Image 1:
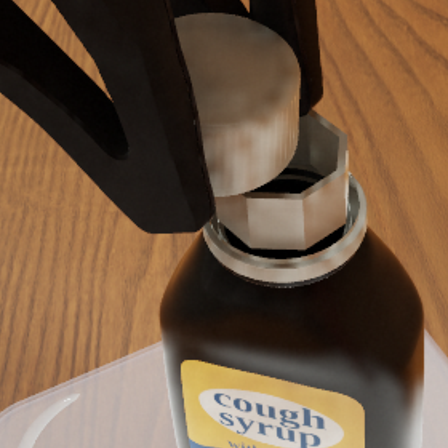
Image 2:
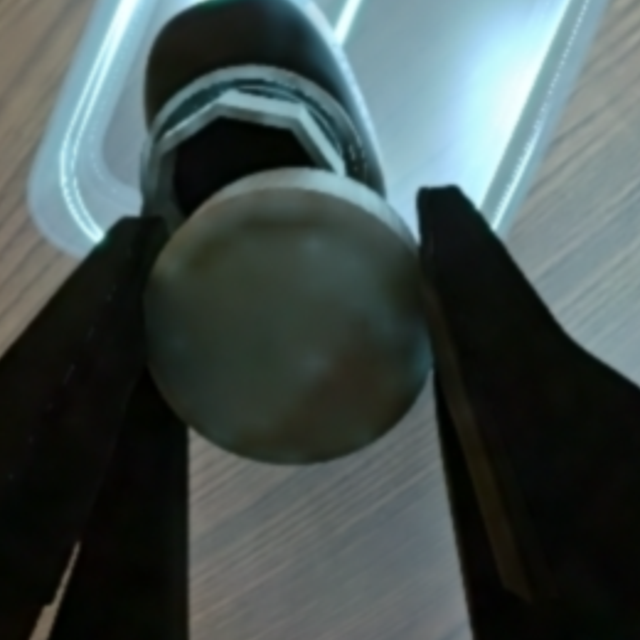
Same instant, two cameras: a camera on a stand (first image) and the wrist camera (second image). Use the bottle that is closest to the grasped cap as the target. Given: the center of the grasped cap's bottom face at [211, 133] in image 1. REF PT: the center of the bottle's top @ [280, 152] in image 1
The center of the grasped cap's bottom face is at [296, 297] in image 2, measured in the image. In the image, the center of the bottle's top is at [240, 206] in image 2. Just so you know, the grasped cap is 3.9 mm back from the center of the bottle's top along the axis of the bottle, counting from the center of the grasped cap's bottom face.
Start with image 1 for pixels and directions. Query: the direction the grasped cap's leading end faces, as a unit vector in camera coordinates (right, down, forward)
[-0.02, 0.70, 0.71]

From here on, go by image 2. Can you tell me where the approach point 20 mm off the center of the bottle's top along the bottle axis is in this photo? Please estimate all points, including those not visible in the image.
[218, 256]

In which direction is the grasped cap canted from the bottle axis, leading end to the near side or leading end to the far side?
far side

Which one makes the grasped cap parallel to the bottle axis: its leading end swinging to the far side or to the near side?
near side

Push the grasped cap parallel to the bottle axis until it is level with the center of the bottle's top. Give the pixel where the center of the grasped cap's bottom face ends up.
[298, 286]

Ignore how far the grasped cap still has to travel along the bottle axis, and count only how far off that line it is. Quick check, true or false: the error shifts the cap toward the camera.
False

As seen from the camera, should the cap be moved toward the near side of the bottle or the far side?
near

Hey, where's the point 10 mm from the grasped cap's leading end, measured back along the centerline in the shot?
[290, 320]

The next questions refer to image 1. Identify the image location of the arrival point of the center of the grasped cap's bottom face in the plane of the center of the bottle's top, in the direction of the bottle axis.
[213, 150]

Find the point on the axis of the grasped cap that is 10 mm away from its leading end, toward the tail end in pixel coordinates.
[211, 91]

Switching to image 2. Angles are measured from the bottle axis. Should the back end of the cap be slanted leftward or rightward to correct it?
It should be slanted rightward.

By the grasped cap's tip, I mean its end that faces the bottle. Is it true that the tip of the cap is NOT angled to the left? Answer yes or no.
yes

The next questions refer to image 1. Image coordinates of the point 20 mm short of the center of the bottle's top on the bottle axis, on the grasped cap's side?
[274, 63]

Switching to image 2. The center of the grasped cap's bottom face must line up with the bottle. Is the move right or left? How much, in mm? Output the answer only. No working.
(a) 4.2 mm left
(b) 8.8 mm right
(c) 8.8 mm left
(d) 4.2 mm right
c

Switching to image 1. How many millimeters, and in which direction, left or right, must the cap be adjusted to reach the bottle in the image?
11.5 mm, right

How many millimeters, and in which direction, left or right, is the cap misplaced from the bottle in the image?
11.5 mm, left
